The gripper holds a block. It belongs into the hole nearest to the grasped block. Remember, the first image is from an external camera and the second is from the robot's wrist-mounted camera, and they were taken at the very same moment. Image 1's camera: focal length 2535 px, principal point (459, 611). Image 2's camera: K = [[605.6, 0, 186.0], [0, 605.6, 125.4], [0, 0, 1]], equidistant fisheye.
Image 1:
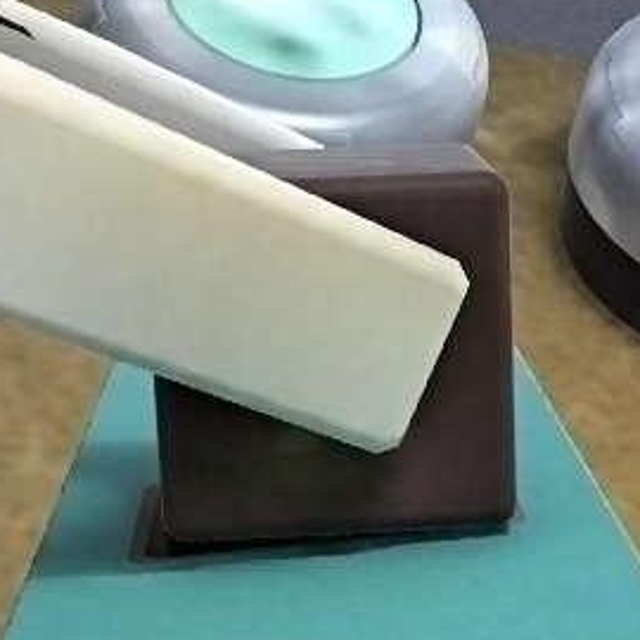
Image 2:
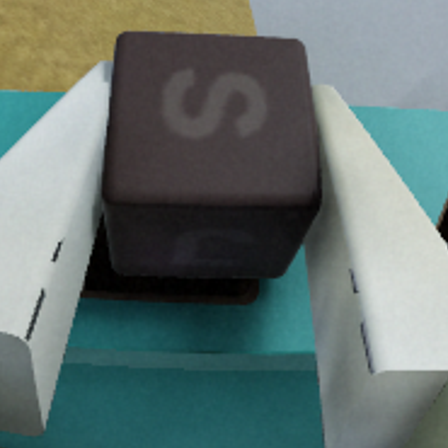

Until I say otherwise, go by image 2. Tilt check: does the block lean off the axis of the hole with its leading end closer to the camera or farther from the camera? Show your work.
If it were straight, the block would be seen about 23° from end-on
It's seen about 27° from end-on
Its rear end leans 27 - 23 = 4° farther from the camera, so its leading end points closer to the camera
So: closer
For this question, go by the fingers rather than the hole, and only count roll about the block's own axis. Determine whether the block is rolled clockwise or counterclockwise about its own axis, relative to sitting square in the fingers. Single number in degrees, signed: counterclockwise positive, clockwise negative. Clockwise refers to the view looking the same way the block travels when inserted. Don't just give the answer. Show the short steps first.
Across its leading end, its midline runs from (117, 200) to (279, 204)
Square in the fingers, that would run from (118, 193) to (279, 211)
So it's rolled about 5° counterclockwise
So: +5
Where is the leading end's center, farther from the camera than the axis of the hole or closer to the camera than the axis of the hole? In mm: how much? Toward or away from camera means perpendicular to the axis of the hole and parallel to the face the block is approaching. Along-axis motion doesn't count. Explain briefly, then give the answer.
Image 2: leading end at (199, 203), hole at (163, 210)
Image 1: leading end at (335, 500), hole at (324, 502)
Let g be the gap along the axis, d the offset away from image 2's camera, and s the offset to the right in image 2
s ≈ 6.8 mm
In image 2 it looks 1.4 mm out along the axis: 0.38 g + 0.92 d - 0.07 s = 1.4
In image 1 it looks 0.1 mm out along the axis: 0.98 g - 0.01 d - 0.21 s = 0.1
Solving: g = 1.6 mm, d = 1.4 mm
So: farther, 1.4 mm
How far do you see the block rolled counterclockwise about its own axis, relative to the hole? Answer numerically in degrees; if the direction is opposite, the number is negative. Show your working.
Across its leading end, its midline runs from (117, 200) to (279, 204)
Matched to the hole, that would run from (117, 198) to (279, 206)
So it's rolled about 1° counterclockwise
So: +1
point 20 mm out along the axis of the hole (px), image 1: (302, 298)
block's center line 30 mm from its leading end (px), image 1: (321, 181)
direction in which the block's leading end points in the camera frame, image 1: [0.03, 0.96, 0.27]
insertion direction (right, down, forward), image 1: [0.09, 0.96, 0.26]
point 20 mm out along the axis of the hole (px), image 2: (163, 163)
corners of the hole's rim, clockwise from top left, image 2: (86, 131), (248, 138), (250, 297), (68, 289)
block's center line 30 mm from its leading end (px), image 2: (213, 113)
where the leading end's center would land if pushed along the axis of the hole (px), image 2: (198, 206)
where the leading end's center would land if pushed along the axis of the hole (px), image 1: (337, 516)
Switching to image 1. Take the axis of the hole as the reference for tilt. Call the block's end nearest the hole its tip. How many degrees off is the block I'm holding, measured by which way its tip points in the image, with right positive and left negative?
-3°
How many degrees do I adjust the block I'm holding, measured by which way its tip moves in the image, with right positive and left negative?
3°
